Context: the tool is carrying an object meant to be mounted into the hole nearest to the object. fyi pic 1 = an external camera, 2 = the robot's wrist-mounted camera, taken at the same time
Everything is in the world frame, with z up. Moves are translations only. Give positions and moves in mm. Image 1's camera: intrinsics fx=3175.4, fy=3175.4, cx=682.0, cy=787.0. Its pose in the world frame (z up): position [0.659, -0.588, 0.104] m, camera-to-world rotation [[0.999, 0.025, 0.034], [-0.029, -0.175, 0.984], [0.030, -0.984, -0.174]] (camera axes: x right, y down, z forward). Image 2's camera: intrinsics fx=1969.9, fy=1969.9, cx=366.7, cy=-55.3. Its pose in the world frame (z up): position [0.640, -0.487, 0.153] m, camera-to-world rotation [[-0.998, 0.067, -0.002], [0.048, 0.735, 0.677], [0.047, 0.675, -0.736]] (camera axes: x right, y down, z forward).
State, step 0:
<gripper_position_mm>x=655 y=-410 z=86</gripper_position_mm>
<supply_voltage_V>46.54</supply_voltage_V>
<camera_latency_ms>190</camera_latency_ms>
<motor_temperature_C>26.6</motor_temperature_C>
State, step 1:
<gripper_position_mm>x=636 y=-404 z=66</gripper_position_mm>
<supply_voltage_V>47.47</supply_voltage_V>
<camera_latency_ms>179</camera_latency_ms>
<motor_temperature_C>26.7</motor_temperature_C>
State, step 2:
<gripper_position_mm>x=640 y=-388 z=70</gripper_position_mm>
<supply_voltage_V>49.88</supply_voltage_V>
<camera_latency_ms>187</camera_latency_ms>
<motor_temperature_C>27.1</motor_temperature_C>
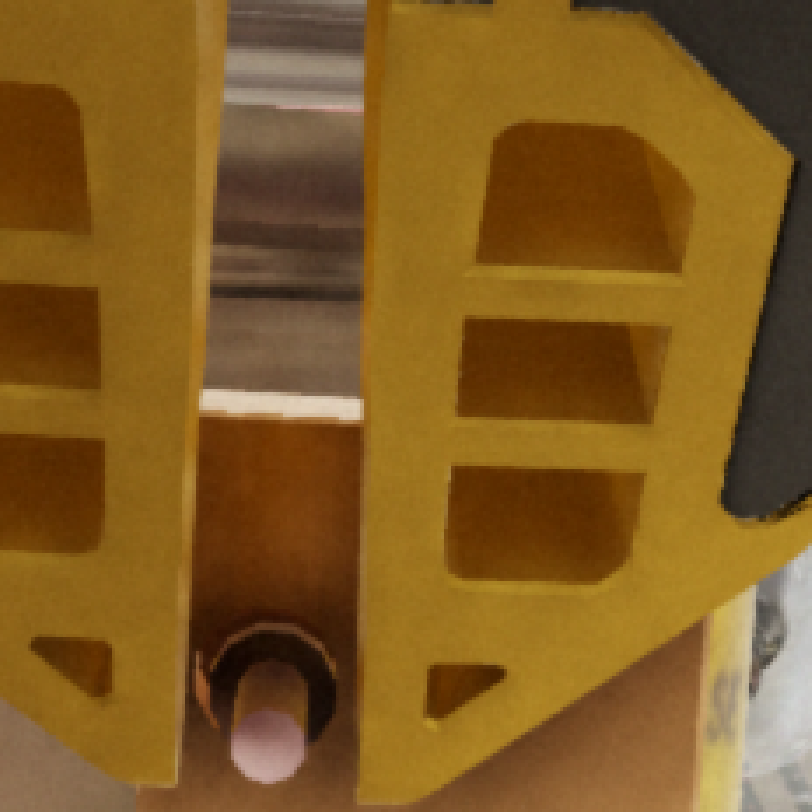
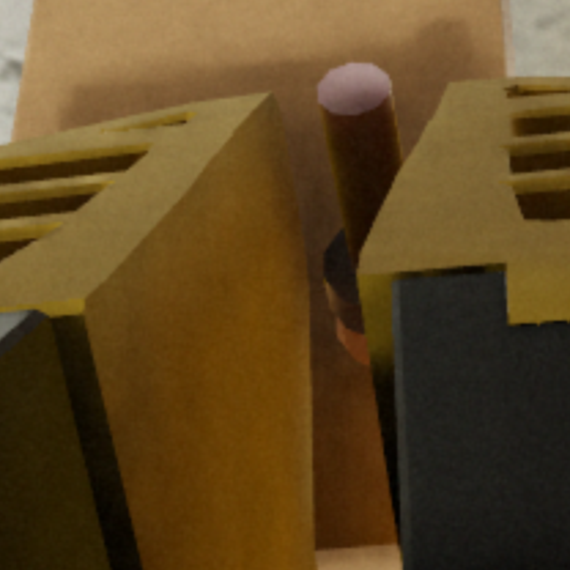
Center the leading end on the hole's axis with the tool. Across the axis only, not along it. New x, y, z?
x=639 y=-388 z=70
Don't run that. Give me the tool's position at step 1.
x=636 y=-404 z=66
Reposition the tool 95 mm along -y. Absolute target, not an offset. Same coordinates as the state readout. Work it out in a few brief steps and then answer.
Now at x=640 y=-388 z=70
Move by x=0 y=-95 z=0
x: 640 + 0 = 640
y: -388 - 95 = -483
z: 70 + 0 = 70
So: x=640 y=-483 z=70
